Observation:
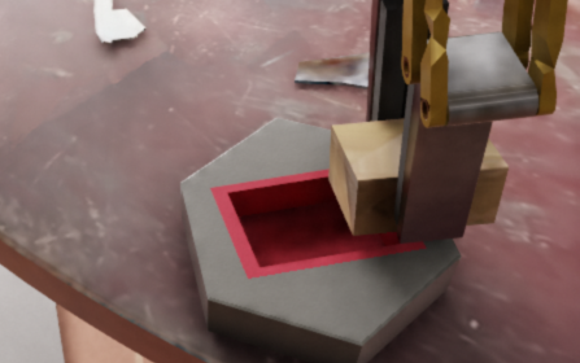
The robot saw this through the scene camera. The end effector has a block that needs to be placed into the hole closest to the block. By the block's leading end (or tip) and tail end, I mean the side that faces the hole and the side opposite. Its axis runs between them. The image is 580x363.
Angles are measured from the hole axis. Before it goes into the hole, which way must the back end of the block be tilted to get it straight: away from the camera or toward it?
The back end must be tilted 5° toward the camera.
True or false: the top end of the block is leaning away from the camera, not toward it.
True
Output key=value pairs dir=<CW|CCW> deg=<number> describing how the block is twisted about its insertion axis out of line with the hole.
dir=CW deg=8
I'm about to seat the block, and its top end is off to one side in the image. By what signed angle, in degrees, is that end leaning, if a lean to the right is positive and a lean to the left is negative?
-6°
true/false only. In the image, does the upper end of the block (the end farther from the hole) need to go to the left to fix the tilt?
false
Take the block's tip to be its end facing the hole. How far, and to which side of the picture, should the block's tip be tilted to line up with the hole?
6° to the left
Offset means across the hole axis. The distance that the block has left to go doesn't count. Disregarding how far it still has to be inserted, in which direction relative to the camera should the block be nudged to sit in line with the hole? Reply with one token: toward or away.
toward
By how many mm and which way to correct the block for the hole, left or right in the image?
31.7 mm left
